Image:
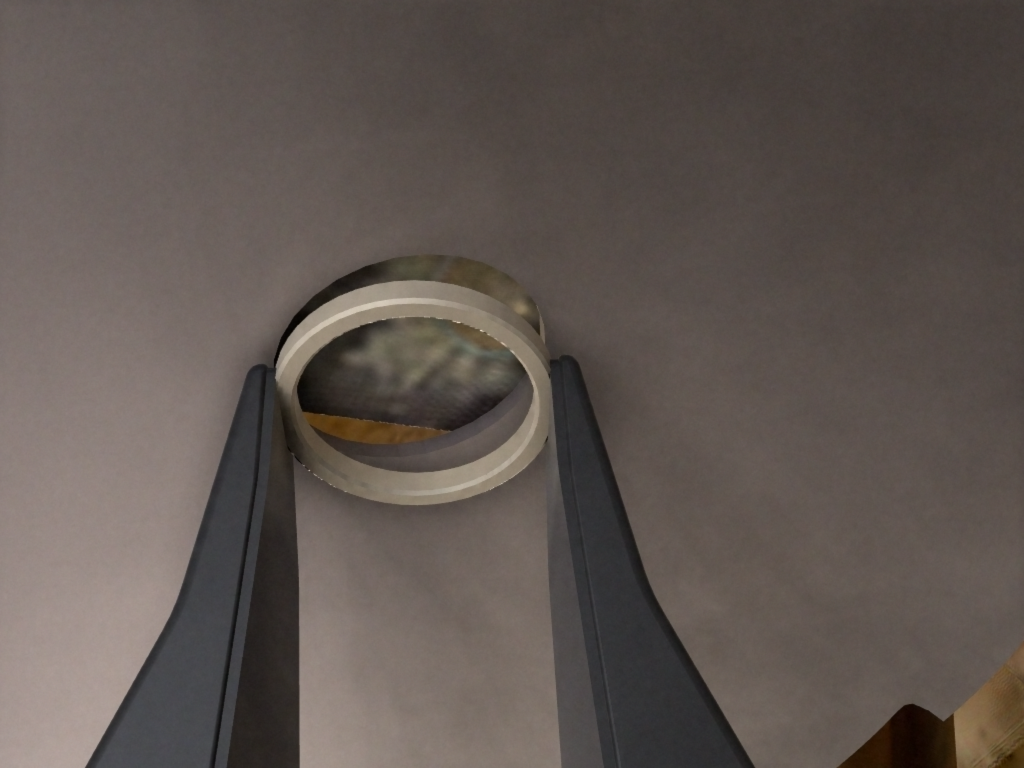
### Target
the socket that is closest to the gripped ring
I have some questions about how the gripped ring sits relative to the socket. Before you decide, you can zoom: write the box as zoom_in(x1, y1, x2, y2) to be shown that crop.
zoom_in(180, 130, 630, 580)
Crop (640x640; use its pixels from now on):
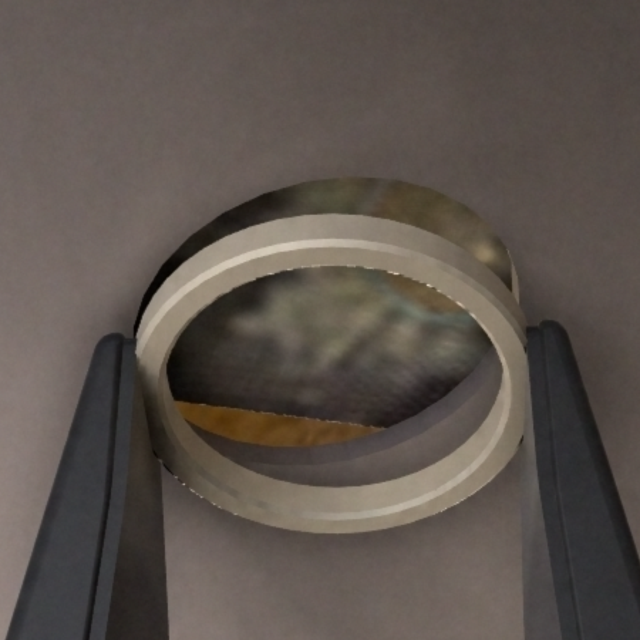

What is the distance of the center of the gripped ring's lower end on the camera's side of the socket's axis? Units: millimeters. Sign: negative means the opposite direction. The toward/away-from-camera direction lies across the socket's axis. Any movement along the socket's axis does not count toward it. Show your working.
Leading end at (335, 370), socket at (330, 331)
Gap along the axis ≈ 4.4 mm
Pushed straight in, it lands at (325, 330)
Its miss has a component of 1.7 px toward the camera
Scale that way ≈ 9.14 px/mm
Offset = 1.7 / 9.14 = 0.2 mm
Answer: 0.2

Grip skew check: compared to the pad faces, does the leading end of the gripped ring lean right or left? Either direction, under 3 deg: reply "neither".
neither

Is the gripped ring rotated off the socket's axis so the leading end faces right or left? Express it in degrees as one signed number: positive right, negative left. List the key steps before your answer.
Leading end at (335, 370)
10 mm back along its center line: (334, 464)
If it were straight, that would be at (360, 466)
The difference has a component of 24.7 px left
At about 13.89 px/mm, that's 24.7 / 13.89 = 1.8 mm
Its rear end leans asin(1.8 / 10) = 10° that way, so its leading end points right
Answer: 10

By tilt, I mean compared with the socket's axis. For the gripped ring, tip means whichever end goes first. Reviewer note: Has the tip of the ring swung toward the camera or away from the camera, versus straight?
The tip has swung 4° away from the camera.

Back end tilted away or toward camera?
toward
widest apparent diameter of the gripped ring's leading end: 400 px
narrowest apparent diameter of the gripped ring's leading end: 292 px
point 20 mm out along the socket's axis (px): (381, 524)
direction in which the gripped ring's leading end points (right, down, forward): [-0.05, -0.68, 0.74]
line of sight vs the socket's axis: 44 deg
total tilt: 11 deg
